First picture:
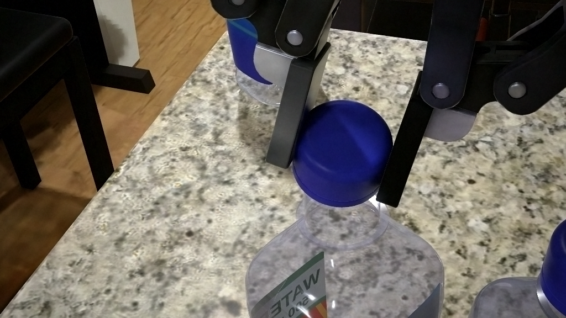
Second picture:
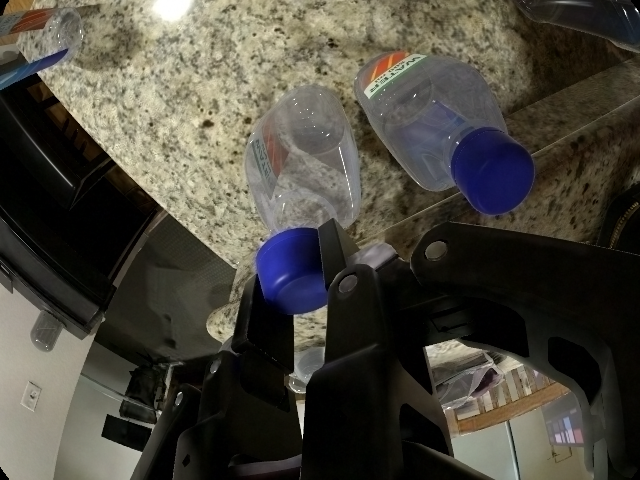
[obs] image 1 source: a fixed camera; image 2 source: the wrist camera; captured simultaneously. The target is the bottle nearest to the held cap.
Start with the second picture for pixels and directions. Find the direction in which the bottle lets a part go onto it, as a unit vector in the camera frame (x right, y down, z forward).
[0.00, -0.67, 0.74]

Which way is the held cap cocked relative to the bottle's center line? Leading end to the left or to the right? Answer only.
Left

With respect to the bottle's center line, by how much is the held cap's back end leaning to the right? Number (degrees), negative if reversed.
19.3

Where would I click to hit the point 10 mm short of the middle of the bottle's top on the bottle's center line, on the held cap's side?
[298, 262]

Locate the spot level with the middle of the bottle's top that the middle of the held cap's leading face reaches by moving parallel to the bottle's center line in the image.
[295, 244]

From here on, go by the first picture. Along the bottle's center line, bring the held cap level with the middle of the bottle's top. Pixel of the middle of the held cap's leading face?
[338, 181]

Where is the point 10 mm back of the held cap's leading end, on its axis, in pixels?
[342, 149]

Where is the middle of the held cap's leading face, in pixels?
[338, 166]

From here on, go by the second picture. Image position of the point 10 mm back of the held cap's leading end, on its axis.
[302, 276]

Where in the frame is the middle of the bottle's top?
[299, 244]

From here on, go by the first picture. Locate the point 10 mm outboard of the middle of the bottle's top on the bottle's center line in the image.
[341, 160]

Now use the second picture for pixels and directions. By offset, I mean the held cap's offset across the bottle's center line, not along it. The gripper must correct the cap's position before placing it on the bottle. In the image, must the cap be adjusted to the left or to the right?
To the right

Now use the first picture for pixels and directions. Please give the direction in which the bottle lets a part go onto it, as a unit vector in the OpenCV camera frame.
[0.06, 0.76, 0.65]

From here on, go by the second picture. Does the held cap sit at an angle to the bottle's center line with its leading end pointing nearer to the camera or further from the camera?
Nearer

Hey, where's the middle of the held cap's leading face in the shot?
[294, 256]

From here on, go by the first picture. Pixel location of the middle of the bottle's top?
[342, 183]

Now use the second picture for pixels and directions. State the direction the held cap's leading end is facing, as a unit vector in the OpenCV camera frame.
[-0.32, -0.69, 0.65]

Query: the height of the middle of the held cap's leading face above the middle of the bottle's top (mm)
6.9 mm
